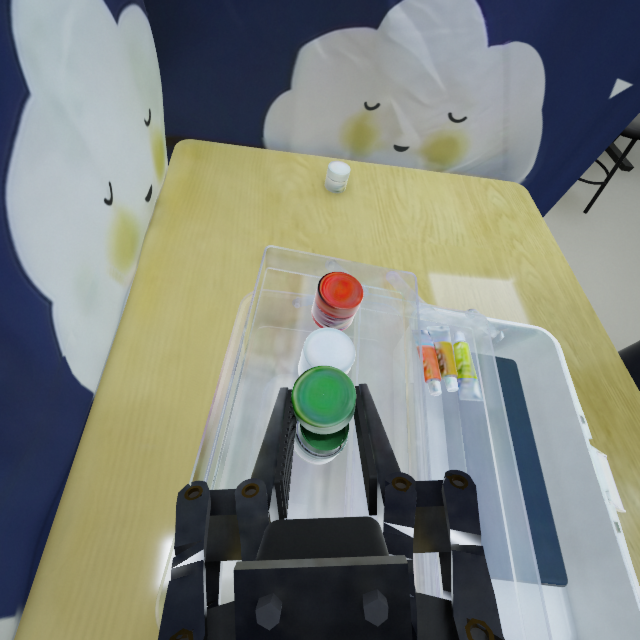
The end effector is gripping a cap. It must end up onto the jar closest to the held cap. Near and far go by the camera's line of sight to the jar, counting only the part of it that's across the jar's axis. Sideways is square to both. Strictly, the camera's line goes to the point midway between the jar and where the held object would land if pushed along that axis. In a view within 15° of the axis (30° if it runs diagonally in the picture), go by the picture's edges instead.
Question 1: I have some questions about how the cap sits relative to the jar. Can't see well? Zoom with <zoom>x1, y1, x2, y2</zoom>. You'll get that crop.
<zoom>260, 330, 390, 460</zoom>
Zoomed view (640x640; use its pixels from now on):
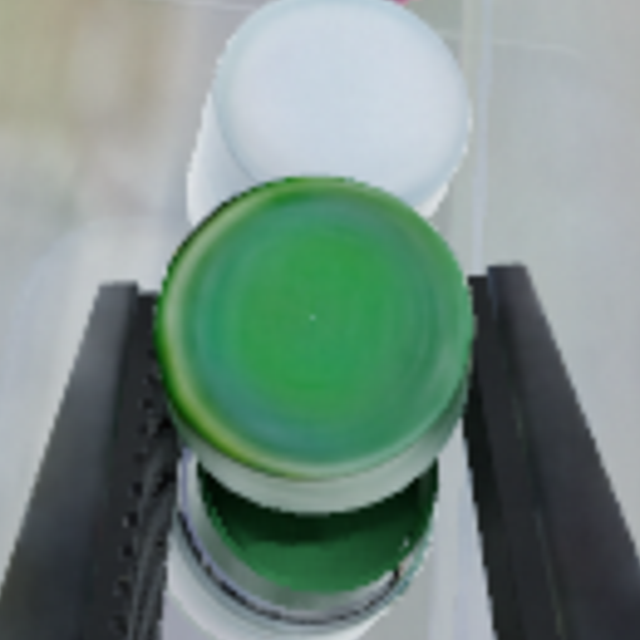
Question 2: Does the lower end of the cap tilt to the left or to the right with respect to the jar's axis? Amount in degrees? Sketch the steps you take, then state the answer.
Lower end at (316, 357)
10 mm back along its center line: (312, 323)
If it were straight, that would be at (333, 325)
The difference has a component of 18.7 px to the left
At about 9.69 px/mm, that's 18.7 / 9.69 = 1.9 mm
Its tail end leans asin(1.9 / 10) = 11° that way, so its lower end points to the right
So: right, 11 deg
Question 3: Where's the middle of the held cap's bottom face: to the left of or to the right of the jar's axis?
left
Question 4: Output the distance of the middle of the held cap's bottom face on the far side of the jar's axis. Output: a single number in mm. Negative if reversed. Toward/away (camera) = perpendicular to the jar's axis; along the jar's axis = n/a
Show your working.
Lower end at (316, 357), jar at (318, 464)
Gap along the axis ≈ 13.7 mm
Pushed straight on, it lands at (295, 396)
Its miss has a component of 45.1 px further from the camera
Scale that way ≈ 8.47 px/mm
Offset = 45.1 / 8.47 = 5.3 mm
So: 5.3
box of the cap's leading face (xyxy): [163, 215, 471, 514]
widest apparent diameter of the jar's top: 252 px
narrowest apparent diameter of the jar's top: 236 px
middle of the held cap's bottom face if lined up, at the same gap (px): (341, 429)
